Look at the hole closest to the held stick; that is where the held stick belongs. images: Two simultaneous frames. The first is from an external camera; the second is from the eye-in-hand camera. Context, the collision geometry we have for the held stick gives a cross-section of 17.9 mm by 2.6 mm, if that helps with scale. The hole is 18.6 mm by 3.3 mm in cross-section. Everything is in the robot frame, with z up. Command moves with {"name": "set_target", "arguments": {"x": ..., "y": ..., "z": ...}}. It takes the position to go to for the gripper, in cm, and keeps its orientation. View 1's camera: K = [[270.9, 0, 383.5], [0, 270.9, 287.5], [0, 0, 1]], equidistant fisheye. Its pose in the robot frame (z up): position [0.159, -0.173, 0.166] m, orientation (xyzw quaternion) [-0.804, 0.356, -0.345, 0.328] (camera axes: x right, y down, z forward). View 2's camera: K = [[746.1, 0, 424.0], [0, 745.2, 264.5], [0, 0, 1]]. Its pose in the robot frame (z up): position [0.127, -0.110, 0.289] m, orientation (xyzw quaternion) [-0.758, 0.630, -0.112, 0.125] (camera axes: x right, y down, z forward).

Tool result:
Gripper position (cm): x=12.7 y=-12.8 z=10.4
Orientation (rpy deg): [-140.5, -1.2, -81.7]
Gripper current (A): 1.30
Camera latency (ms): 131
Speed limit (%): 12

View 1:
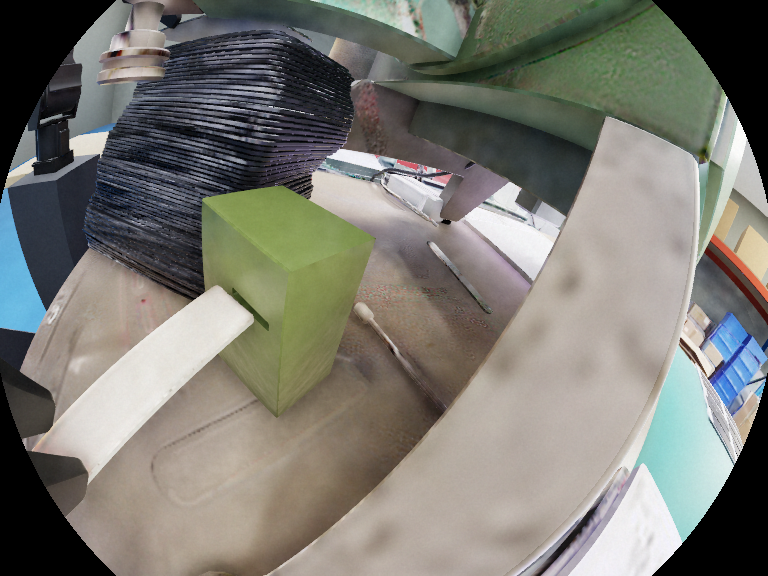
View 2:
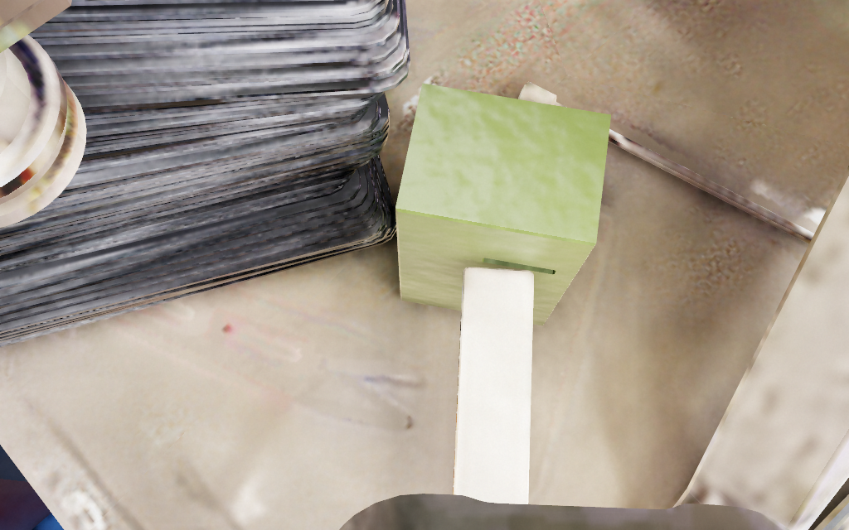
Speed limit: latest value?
12%
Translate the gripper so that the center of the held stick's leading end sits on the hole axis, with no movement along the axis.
{"name": "set_target", "arguments": {"x": 12.7, "y": -13.3, "z": 10.4}}
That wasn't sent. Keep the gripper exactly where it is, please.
{"name": "set_target", "arguments": {"x": 12.7, "y": -12.8, "z": 10.4}}
